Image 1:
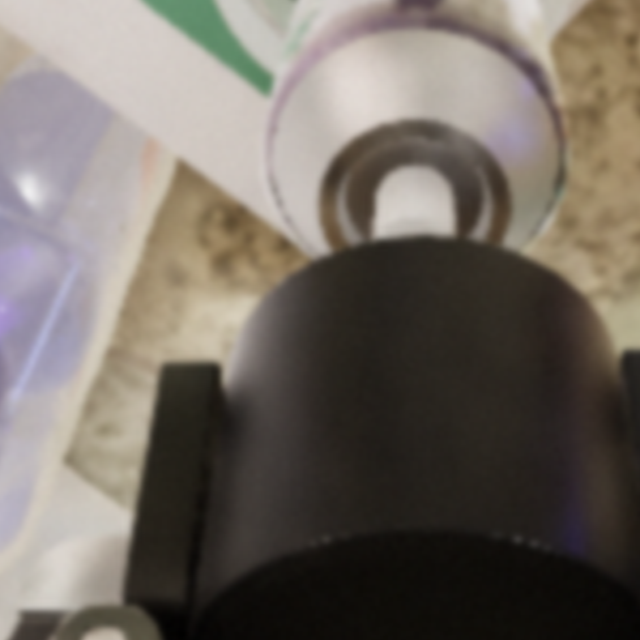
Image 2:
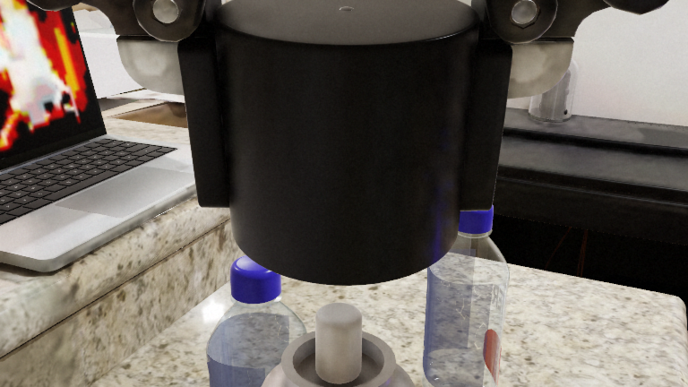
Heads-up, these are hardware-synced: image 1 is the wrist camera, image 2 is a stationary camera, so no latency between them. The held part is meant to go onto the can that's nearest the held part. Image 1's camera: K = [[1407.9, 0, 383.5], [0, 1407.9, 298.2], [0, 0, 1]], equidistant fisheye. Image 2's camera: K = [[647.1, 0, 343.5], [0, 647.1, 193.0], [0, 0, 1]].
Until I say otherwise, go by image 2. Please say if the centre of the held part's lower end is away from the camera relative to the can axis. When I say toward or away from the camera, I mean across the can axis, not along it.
No
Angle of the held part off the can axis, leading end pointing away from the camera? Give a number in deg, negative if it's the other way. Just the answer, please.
8
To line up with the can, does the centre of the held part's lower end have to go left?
Yes
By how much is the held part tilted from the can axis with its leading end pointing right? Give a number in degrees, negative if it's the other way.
0
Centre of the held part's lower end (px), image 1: (424, 394)
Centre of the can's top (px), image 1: (413, 251)
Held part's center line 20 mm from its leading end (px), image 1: (424, 506)
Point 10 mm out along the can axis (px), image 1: (412, 285)
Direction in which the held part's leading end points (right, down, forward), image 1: [0.02, -0.62, 0.79]
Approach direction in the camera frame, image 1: [0.03, -0.50, 0.87]
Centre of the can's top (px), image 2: (338, 312)
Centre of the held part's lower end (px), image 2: (344, 219)
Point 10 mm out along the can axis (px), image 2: (338, 277)
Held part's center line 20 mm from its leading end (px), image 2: (345, 139)
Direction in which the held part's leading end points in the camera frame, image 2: [0.00, 0.88, 0.48]
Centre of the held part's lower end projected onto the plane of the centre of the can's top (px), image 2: (344, 325)
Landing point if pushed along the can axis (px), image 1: (425, 288)
